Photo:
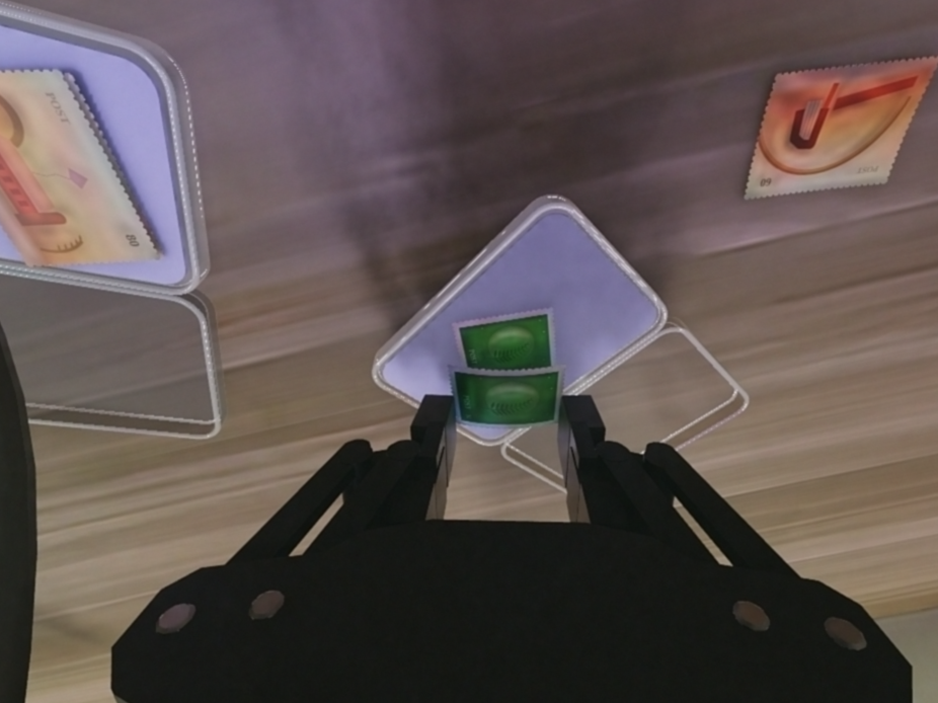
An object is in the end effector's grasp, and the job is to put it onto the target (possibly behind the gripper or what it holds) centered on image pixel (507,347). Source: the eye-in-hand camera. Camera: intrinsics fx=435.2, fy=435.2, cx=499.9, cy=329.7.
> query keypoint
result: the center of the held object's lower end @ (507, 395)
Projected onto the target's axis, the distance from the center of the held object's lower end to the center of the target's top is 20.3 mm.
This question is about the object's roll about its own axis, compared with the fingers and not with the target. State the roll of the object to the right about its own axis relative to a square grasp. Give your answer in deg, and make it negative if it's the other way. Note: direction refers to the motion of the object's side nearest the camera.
-1
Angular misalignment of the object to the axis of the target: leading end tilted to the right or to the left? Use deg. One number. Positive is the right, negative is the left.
7
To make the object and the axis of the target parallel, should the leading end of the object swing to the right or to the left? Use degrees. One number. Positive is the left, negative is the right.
7
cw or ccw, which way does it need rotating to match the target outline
ccw
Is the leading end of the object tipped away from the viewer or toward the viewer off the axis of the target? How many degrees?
5° toward
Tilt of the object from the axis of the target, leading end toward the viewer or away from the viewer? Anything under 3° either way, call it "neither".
toward
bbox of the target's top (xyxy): [451, 307, 557, 384]
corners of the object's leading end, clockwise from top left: (446, 363), (566, 362), (559, 422), (456, 422)
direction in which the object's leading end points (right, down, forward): [0.01, -0.68, 0.74]
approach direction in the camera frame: [-0.09, -0.59, 0.80]
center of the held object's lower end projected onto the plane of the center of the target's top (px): (500, 348)
